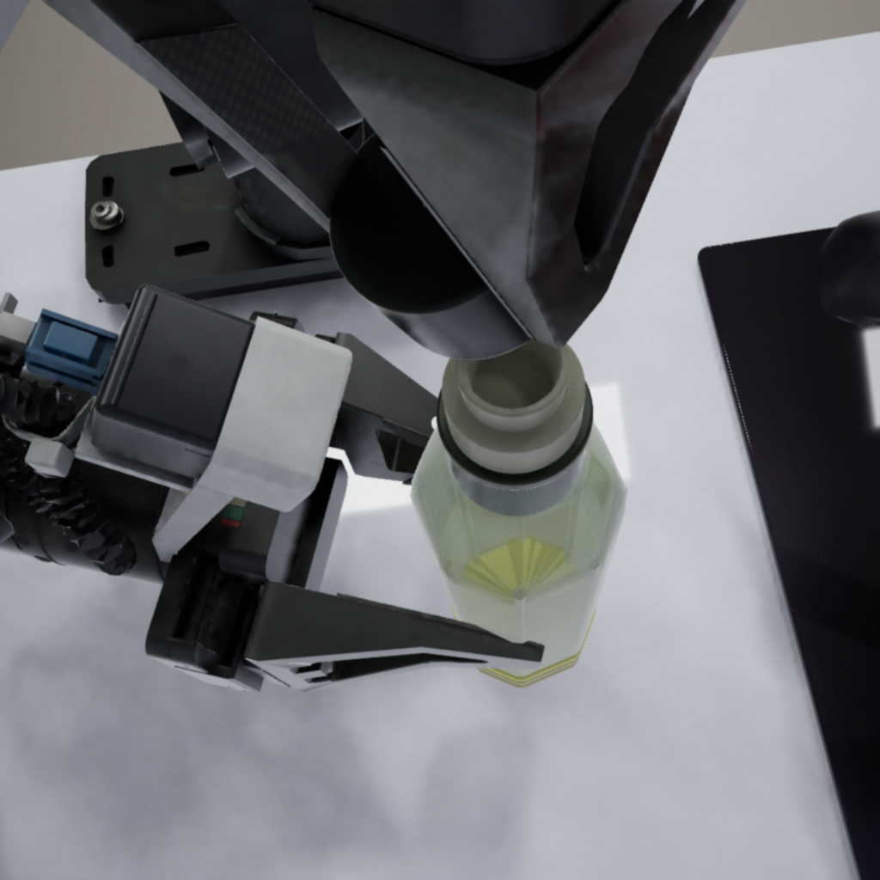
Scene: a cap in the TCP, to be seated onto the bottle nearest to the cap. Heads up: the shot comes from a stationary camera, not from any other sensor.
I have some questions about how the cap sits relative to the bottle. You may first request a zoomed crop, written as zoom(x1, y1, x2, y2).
zoom(370, 90, 730, 450)
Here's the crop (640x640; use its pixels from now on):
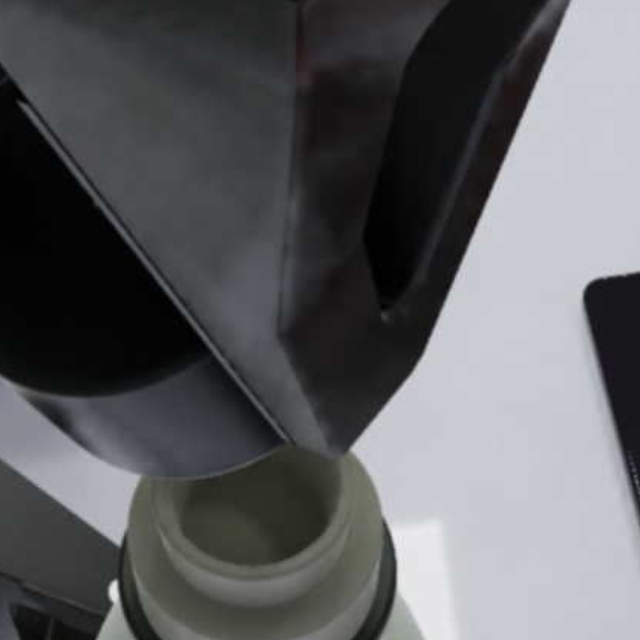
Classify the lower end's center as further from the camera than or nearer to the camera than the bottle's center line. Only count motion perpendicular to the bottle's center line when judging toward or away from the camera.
Further
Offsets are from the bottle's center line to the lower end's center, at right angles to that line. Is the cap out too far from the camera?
Yes
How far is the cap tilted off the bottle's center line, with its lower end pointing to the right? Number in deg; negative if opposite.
17
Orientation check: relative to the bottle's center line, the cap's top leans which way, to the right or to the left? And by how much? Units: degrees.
17 degrees left
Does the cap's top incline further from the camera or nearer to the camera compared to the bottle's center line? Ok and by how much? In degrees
6 degrees nearer
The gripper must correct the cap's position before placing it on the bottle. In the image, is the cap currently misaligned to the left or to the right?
To the left
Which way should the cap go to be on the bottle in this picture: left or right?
right
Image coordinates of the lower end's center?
[196, 313]
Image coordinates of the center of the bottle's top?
[253, 484]
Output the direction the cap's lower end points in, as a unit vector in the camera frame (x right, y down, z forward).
[0.35, 0.22, 0.91]
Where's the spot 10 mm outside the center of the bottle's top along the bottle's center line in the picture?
[252, 435]
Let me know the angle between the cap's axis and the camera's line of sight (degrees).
29
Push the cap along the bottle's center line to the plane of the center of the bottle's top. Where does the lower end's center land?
[202, 396]
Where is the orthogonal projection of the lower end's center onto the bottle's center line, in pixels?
[252, 407]
